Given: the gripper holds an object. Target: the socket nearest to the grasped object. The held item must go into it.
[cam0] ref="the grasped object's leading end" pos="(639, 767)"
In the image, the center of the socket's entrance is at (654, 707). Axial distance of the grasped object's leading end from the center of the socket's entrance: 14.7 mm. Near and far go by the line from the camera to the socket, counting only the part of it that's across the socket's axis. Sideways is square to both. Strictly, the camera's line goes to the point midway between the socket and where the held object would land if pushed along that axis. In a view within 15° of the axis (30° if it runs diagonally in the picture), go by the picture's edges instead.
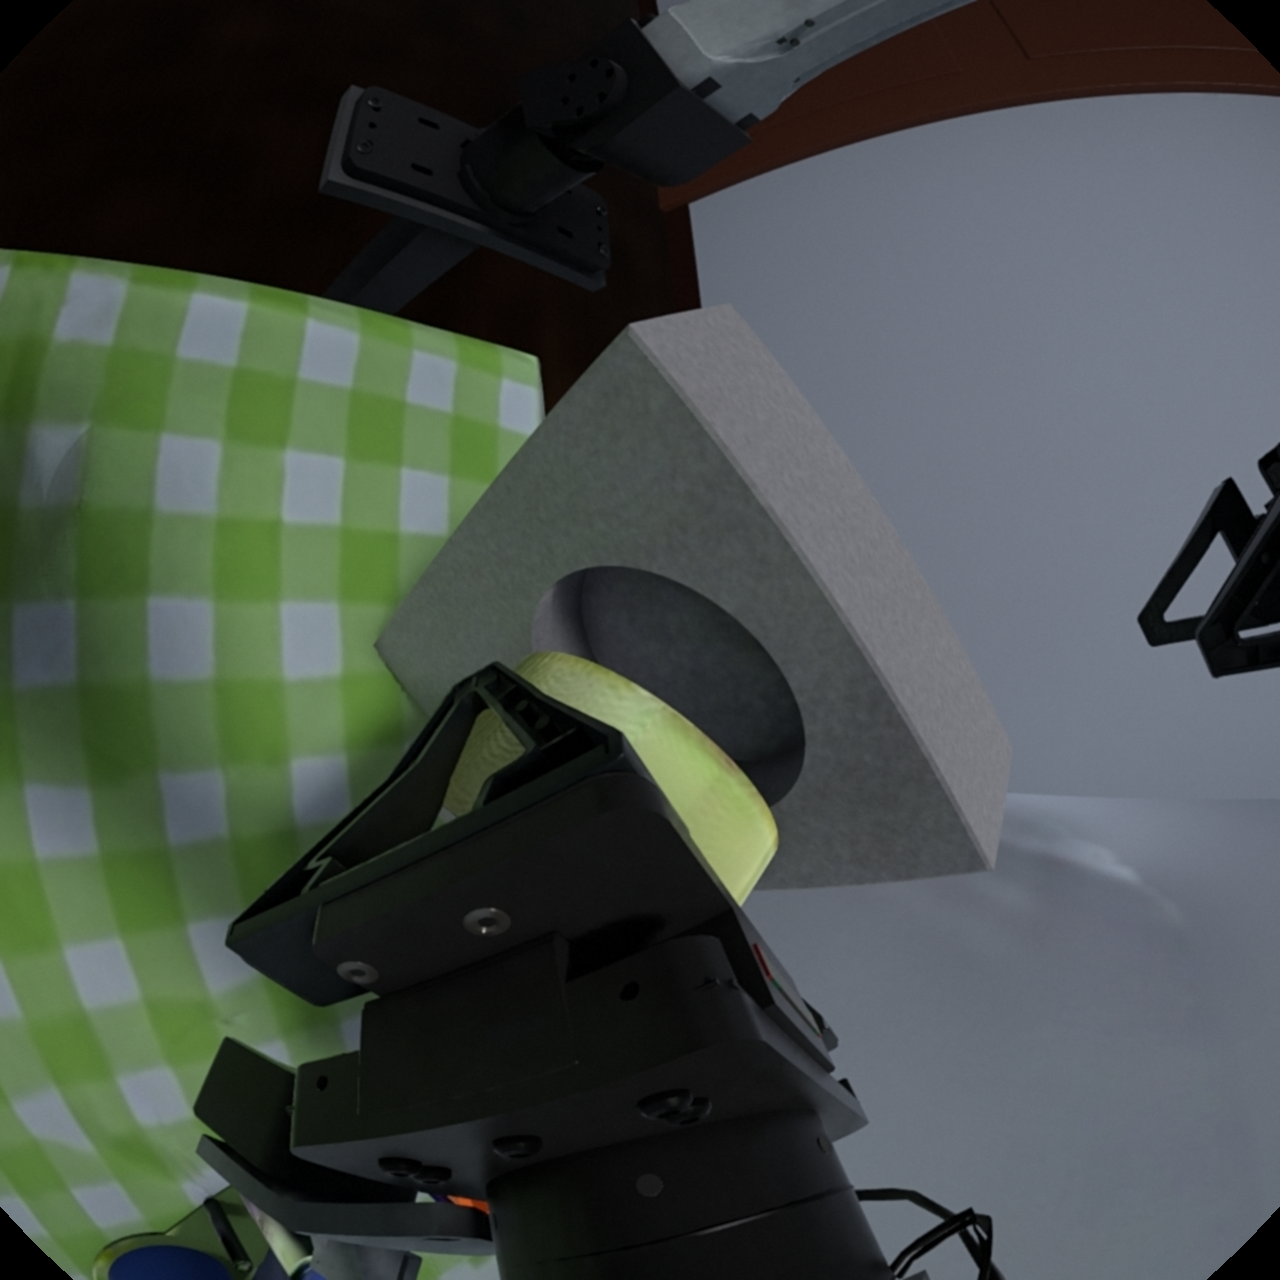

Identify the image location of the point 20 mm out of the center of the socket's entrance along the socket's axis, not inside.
(614, 755)
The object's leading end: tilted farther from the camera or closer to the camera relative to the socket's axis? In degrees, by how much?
Closer, 13°
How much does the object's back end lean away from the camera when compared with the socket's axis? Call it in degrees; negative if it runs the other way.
+13
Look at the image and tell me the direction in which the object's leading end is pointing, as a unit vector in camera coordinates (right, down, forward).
[0.58, -0.66, 0.48]
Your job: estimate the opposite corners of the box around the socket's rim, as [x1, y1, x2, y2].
[532, 566, 805, 816]
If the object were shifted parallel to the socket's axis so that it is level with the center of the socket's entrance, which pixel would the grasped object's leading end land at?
(667, 732)
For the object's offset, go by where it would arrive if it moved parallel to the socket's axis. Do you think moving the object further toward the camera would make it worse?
No
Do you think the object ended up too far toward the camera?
No
